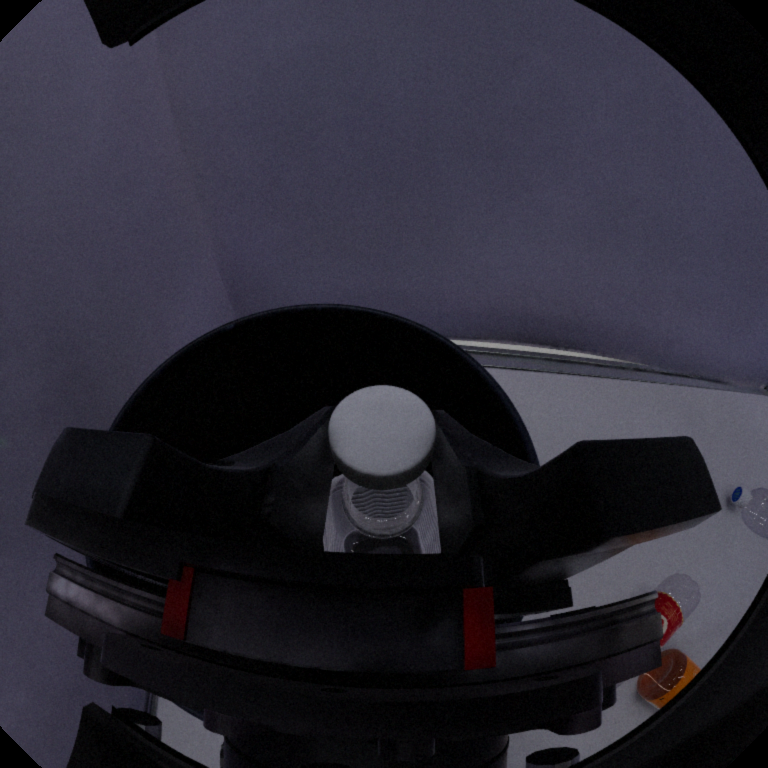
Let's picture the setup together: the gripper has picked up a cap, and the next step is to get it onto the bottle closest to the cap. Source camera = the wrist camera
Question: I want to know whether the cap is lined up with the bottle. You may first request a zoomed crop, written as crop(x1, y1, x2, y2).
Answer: crop(280, 350, 470, 540)
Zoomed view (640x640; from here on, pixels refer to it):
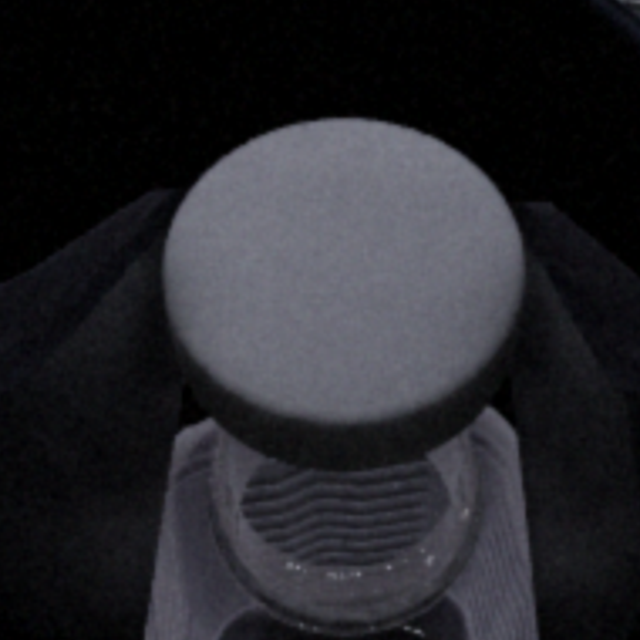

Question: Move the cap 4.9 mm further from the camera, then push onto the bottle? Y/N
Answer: No. That move goes the wrong way. Move the cap 4.9 mm nearer to the camera. Then guide it straight on.
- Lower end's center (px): (344, 314)
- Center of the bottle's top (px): (343, 457)
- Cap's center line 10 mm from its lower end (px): (343, 267)
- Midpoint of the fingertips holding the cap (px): (347, 183)
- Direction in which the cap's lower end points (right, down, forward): [0.01, 0.64, 0.76]
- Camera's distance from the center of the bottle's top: 16.5 cm
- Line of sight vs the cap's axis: 31°
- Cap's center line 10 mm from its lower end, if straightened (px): (343, 269)
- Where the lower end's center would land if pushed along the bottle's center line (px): (347, 425)
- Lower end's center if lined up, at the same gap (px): (339, 352)
